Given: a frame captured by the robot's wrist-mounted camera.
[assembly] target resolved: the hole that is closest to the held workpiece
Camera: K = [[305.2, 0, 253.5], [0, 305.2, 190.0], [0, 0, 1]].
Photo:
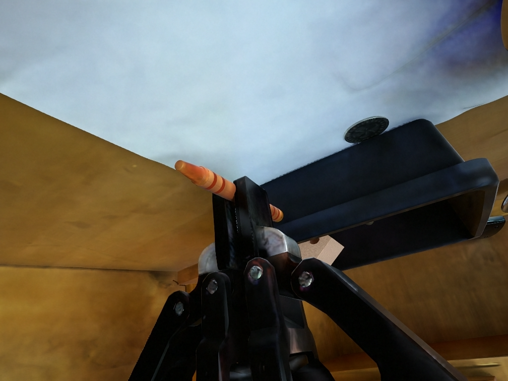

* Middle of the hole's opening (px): (313, 237)
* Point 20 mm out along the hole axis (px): (305, 232)
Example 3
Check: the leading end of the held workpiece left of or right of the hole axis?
Right
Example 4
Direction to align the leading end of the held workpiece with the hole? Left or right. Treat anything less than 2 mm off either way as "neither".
neither
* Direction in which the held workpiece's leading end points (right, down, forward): [0.47, 0.28, 0.83]
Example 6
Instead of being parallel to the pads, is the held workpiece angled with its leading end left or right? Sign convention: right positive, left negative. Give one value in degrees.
0.0
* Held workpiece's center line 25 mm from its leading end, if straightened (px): (258, 204)
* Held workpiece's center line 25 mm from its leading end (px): (258, 205)
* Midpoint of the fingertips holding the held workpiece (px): (240, 190)
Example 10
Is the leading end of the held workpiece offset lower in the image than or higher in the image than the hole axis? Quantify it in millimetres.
1.2 mm lower
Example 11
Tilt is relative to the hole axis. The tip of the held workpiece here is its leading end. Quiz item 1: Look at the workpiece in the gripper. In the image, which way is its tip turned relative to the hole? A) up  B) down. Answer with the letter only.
A
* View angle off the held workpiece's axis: 27.3°
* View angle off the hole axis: 20.0°
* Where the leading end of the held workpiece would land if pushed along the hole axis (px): (314, 239)
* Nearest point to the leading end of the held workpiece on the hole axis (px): (275, 214)
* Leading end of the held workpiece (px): (277, 215)
